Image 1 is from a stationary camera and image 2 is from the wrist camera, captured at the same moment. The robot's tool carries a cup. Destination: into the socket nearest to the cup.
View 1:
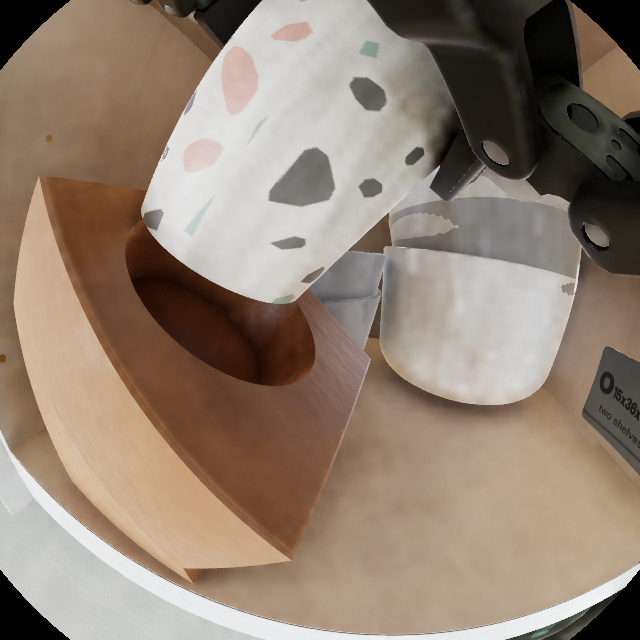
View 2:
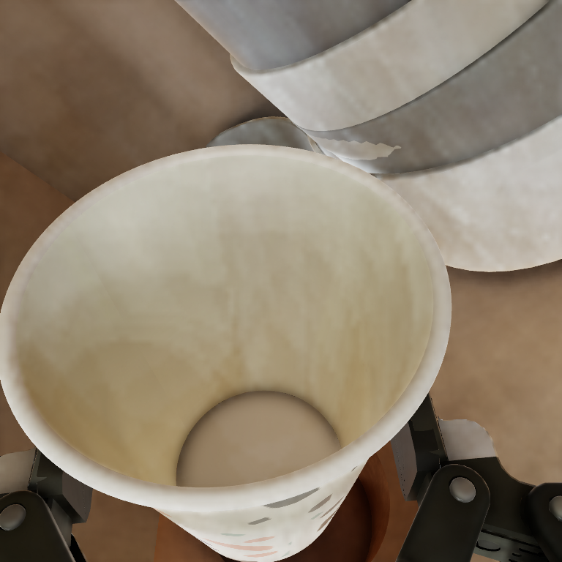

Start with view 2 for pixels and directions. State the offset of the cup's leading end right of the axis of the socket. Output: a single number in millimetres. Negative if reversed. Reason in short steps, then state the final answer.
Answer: Leading end at (261, 472), socket at (296, 489)
Gap along the axis ≈ 5.9 mm
Pushed straight in, it lands at (260, 478)
Its miss has a component of 38.0 px left
Scale that way ≈ 2.68 px/mm
Offset = 38.0 / 2.68 = 14.2 mm
Final answer: -14.2

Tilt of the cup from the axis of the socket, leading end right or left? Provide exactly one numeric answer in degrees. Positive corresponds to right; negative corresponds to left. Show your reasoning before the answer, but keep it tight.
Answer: Leading end at (261, 472)
50 mm back along its center line: (251, 411)
If it were straight, that would be at (270, 408)
The difference has a component of 17.6 px left
At about 3.41 px/mm, that's 17.6 / 3.41 = 5.2 mm
Its rear end leans asin(5.2 / 50) = 6° that way, so its leading end points right
Final answer: 6

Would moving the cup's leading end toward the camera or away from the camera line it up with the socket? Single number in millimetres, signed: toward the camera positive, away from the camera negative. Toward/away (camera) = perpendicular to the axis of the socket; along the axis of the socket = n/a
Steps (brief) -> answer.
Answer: View 2: leading end at (261, 472), socket at (296, 489)
View 1: leading end at (225, 243), socket at (232, 286)
Let g be the gap along the axis, d the offset away from view 2's camera, and s the offset to the right in view 2
s ≈ -14.1 mm
In view 2 it looks 1.1 mm out along the axis: 0.34 g + 0.93 d + 0.09 s = 1.1
In view 1 it looks 9.1 mm out along the axis: 0.89 g + 0.37 d - 0.26 s = 9.1
Solving: g = 6.0 mm, d = 0.4 mm
Final answer: 0.4
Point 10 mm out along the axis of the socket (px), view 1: (252, 263)
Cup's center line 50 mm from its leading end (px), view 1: (321, 116)
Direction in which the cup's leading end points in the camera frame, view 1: [-0.62, 0.71, 0.34]
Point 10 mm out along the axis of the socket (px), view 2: (299, 479)
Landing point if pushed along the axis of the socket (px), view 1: (215, 256)

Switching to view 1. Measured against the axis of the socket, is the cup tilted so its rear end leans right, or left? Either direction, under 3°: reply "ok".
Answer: Left

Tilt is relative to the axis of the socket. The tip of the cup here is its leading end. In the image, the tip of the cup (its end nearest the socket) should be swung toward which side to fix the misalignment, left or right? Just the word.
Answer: left

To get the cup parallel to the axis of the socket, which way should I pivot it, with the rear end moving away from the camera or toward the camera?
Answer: Toward

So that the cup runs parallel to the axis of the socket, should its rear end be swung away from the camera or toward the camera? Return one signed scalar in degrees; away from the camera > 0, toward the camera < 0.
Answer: -2
